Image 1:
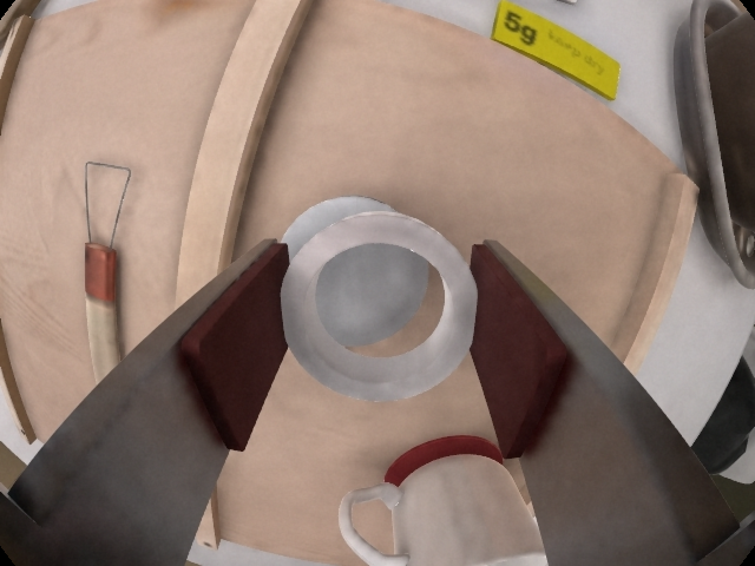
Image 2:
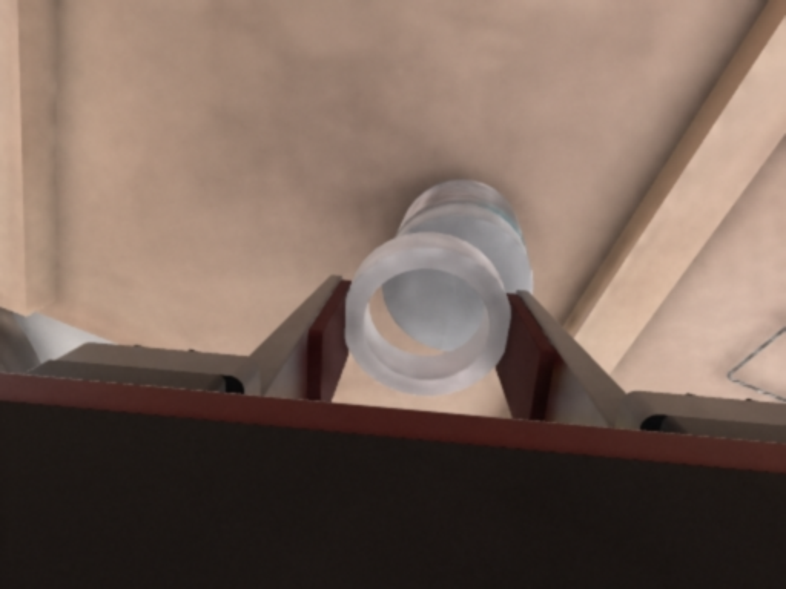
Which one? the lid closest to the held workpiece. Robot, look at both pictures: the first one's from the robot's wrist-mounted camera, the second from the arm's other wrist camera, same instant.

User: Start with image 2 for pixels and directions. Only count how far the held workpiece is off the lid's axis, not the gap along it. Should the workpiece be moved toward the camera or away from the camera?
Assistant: away from the camera
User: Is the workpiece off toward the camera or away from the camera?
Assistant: toward the camera
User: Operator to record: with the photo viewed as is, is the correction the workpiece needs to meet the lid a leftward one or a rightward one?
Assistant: Rightward
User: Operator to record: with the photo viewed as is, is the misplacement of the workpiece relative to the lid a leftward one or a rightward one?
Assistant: Leftward
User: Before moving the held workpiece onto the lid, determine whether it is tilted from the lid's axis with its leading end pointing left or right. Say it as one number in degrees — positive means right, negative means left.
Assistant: -4
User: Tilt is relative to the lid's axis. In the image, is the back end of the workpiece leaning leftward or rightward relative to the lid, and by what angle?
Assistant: Rightward, 4°
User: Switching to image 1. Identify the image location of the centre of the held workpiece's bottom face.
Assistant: (379, 299)
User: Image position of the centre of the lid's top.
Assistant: (350, 277)
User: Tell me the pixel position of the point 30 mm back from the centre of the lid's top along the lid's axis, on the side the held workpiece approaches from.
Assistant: (346, 313)
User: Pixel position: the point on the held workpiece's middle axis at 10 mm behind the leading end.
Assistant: (378, 314)
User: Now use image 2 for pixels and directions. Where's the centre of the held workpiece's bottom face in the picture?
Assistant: (426, 305)
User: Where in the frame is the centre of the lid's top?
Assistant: (455, 288)
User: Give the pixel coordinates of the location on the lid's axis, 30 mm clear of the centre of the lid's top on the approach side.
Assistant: (451, 334)
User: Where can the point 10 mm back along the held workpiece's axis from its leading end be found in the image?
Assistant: (425, 322)
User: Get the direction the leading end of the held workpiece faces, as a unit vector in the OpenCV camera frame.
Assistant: [0.07, -0.43, 0.90]
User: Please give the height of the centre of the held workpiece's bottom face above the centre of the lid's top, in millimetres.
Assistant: 17.6
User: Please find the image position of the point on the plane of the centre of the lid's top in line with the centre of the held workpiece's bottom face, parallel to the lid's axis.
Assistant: (431, 281)
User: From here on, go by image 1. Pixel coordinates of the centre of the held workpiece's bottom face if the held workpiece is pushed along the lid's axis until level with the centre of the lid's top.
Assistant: (376, 281)
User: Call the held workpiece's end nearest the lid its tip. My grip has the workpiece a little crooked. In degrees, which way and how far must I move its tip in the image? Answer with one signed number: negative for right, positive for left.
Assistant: 4°
